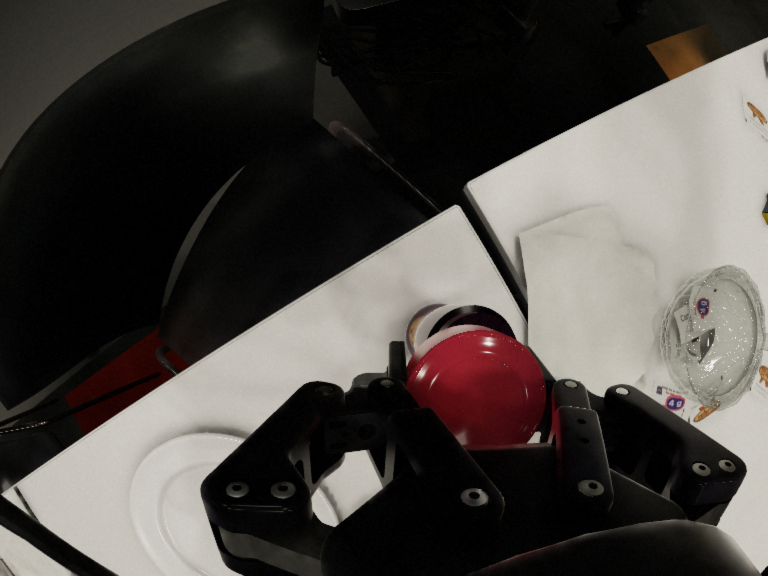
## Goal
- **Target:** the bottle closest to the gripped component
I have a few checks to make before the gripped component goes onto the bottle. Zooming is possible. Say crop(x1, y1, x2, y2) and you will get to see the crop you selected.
crop(330, 210, 610, 490)
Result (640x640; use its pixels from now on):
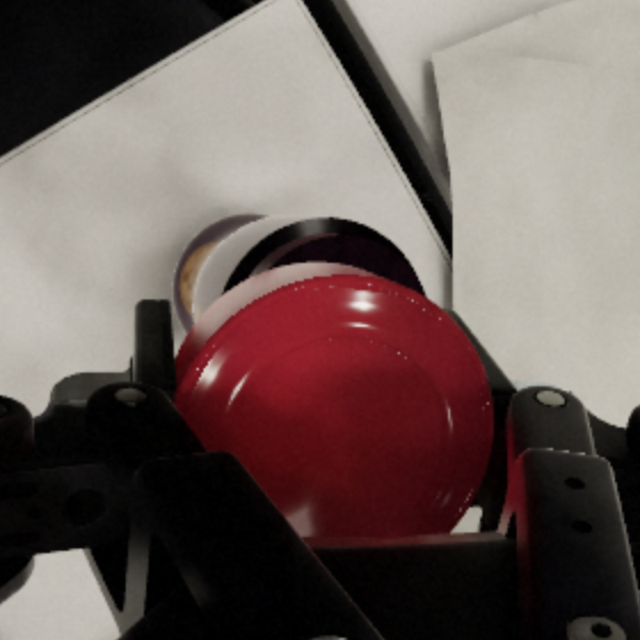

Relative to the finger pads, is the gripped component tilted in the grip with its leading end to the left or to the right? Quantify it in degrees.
0°

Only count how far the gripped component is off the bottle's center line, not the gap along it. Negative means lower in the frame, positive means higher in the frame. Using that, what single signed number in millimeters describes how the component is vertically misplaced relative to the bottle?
-6.8 mm

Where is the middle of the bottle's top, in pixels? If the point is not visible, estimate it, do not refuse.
[339, 335]

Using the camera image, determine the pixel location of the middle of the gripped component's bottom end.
[311, 407]

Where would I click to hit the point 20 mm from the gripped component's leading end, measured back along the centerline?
[336, 441]

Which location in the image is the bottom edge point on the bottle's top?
[336, 434]

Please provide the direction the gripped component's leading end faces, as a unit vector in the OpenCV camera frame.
[0.02, 0.00, 1.00]

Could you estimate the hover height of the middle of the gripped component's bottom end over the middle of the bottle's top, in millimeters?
35.3 mm

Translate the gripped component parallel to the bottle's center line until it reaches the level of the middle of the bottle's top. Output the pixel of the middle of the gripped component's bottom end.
[268, 370]

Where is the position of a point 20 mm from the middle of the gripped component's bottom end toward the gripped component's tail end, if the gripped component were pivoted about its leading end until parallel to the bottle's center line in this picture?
[345, 437]

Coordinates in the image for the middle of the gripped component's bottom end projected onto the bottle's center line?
[396, 364]
